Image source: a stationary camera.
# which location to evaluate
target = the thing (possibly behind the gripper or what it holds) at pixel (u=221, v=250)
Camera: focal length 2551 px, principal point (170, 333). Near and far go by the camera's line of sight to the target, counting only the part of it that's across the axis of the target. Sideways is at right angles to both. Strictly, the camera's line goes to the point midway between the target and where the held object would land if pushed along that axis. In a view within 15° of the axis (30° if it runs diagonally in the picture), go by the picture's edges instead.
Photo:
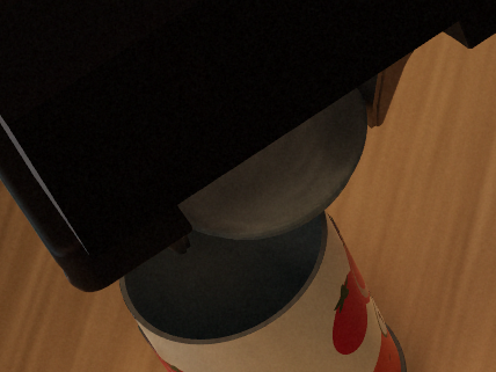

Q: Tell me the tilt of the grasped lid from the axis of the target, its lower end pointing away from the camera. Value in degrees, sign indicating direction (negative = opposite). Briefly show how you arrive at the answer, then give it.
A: Lower end at (260, 151)
10 mm back along its center line: (247, 124)
If it were straight, that would be at (244, 122)
The difference has a component of 3.8 px nearer to the camera
At about 3.79 px/mm, that's 3.8 / 3.79 = 1.0 mm
Its back end leans asin(1.0 / 10) = 6° that way, so its lower end points further from the camera
=> +6
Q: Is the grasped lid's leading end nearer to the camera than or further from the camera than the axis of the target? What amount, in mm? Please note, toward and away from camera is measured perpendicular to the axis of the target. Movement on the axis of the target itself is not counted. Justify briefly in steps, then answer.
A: Lower end at (260, 151), target at (221, 250)
Gap along the axis ≈ 7.7 mm
Pushed straight in, it lands at (272, 173)
Its miss has a component of 42.3 px further from the camera
Scale that way ≈ 3.8 px/mm
Offset = 42.3 / 3.8 = 11.1 mm
=> 11.1 mm further
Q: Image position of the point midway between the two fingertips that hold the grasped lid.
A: (277, 174)
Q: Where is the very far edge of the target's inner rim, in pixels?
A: (183, 180)
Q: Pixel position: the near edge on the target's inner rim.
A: (261, 323)
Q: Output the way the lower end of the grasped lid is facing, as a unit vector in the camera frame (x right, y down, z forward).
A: [0.28, 0.46, 0.84]
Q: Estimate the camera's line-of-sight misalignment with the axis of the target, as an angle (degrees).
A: 39
